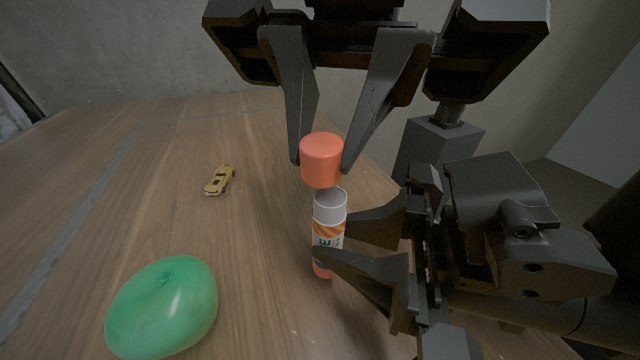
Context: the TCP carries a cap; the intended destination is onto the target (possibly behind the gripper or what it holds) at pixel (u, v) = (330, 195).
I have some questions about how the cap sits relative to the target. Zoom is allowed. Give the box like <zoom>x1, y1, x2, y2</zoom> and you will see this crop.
<zoom>260, 100, 390, 230</zoom>
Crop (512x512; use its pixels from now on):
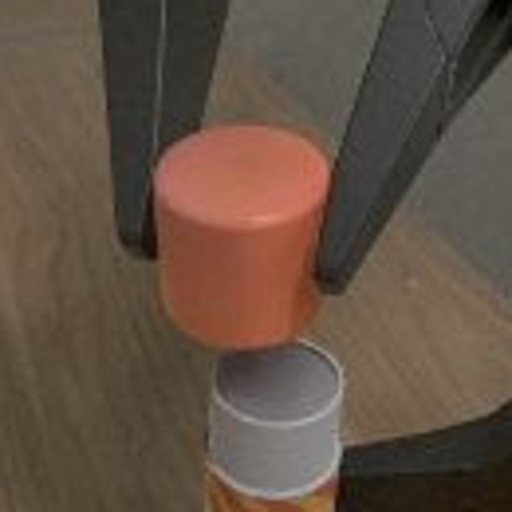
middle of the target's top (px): (276, 376)
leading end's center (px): (243, 291)
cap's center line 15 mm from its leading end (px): (242, 221)
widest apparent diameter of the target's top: 136 px
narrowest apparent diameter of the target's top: 92 px
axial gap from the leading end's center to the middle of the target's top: 18 mm
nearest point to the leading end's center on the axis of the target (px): (280, 299)
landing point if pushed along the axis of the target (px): (241, 368)
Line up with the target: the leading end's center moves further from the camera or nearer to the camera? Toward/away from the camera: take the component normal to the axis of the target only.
nearer
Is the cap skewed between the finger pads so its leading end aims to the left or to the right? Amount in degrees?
0°
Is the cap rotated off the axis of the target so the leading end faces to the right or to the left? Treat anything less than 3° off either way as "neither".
neither
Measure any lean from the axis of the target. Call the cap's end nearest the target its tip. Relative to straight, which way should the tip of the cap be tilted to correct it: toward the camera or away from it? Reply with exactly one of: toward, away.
toward
